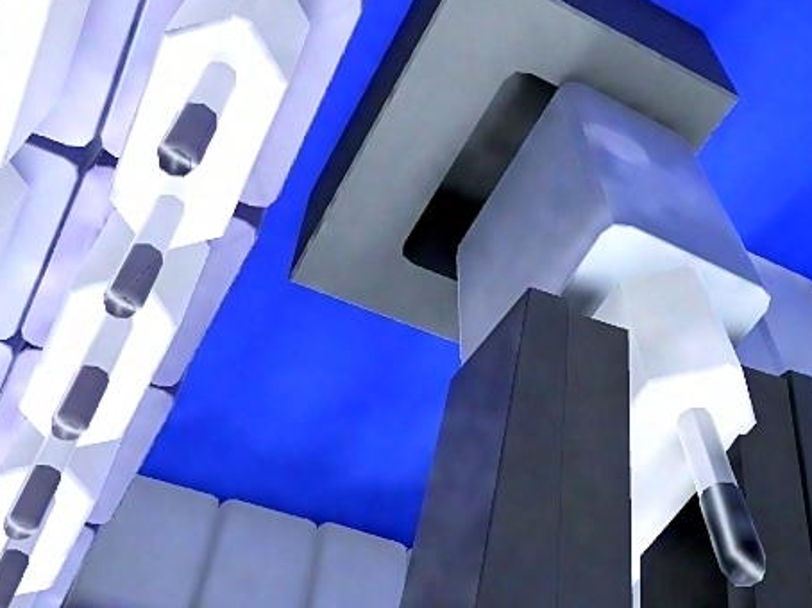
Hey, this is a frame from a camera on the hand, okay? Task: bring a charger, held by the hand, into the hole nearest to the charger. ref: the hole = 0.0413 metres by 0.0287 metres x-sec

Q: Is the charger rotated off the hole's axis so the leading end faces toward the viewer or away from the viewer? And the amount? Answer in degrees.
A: 3° away

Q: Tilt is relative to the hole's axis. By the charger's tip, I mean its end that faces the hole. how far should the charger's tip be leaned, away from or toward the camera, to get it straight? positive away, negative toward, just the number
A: -3°

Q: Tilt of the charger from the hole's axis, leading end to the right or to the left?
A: left

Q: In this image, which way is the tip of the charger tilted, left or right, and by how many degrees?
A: Left, 2 degrees

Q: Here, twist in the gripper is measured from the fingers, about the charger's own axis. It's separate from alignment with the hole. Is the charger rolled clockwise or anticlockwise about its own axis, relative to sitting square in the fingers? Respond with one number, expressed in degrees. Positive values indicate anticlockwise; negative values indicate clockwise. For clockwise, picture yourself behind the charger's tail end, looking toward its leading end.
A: -5

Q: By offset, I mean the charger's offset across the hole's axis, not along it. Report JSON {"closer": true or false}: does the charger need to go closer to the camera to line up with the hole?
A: {"closer": false}

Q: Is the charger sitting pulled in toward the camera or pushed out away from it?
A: Pulled in toward the camera, 0.8 mm.
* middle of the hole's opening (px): x=527, y=200
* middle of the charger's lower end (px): x=571, y=199
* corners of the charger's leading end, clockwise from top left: x=566, y=73, x=695, y=141, x=575, y=308, x=450, y=255
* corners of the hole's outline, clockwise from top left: x=513, y=64, x=665, y=140, x=539, y=313, x=395, y=256
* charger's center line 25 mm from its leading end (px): x=593, y=288
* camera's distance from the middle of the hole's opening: 15.4 cm
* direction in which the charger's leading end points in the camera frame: [-0.12, -0.48, 0.87]
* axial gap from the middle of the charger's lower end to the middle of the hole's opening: 2.8 mm
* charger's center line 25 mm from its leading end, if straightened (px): x=588, y=296
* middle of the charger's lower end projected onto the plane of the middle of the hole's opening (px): x=569, y=190
